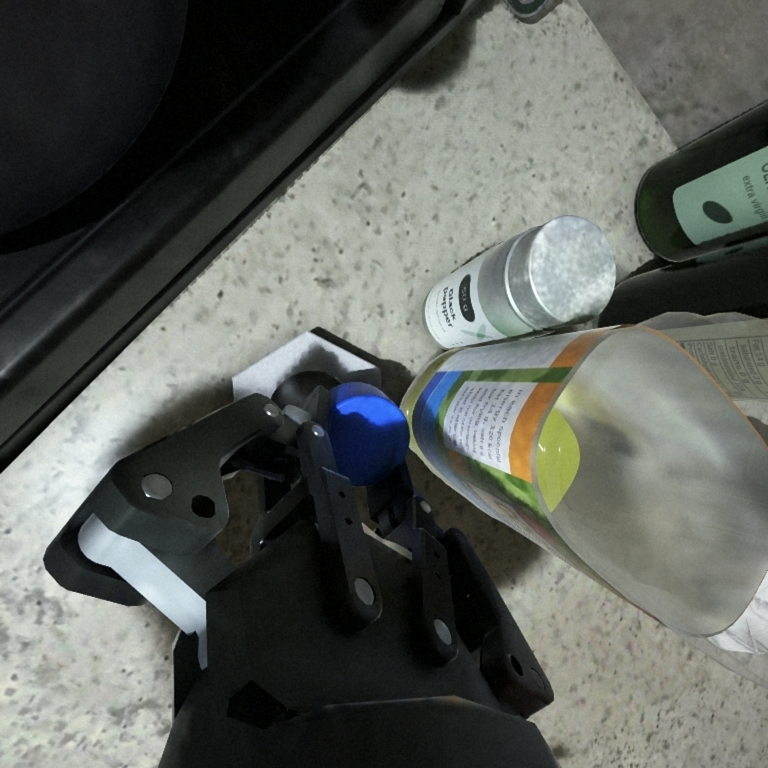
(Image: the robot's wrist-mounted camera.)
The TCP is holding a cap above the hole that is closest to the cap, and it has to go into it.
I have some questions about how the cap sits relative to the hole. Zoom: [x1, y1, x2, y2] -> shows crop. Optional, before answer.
[260, 310, 510, 560]
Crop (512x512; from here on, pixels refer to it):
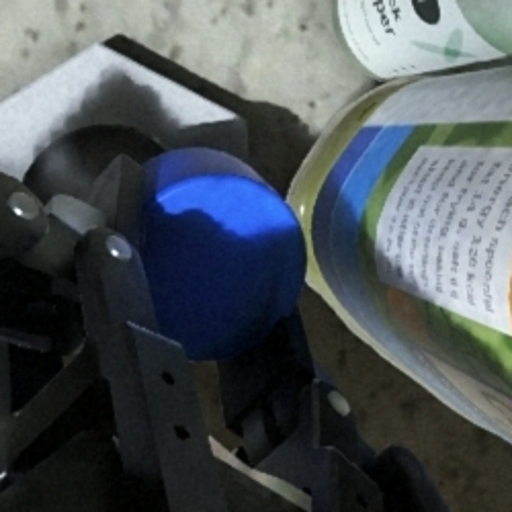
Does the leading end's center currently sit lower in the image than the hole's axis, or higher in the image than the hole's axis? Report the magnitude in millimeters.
2.7 mm lower
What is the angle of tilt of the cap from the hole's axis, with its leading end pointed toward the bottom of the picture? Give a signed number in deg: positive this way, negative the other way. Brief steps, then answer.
Leading end at (190, 231)
20 mm back along its center line: (208, 262)
If it were straight, that would be at (208, 242)
The difference has a component of 19.7 px toward the bottom of the picture
At about 4.64 px/mm, that's 19.7 / 4.64 = 4.2 mm
Its tail end leans asin(4.2 / 20) = 12° that way, so its leading end points toward the top of the picture
So: -12
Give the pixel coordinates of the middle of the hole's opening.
(109, 214)
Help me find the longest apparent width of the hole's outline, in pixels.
185
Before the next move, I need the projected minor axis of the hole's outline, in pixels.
179
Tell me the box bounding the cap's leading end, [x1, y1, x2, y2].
[102, 146, 273, 312]
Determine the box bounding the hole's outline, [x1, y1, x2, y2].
[14, 123, 198, 304]
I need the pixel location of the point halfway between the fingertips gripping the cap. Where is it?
(184, 241)
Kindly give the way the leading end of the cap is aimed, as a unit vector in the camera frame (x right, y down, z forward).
[-0.27, -0.24, 0.93]
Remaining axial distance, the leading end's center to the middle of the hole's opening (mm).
Hard to tell when looking along the axis: roughly 14 to 35 mm. A side view would help.
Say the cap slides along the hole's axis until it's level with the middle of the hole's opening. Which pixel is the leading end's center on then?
(176, 222)
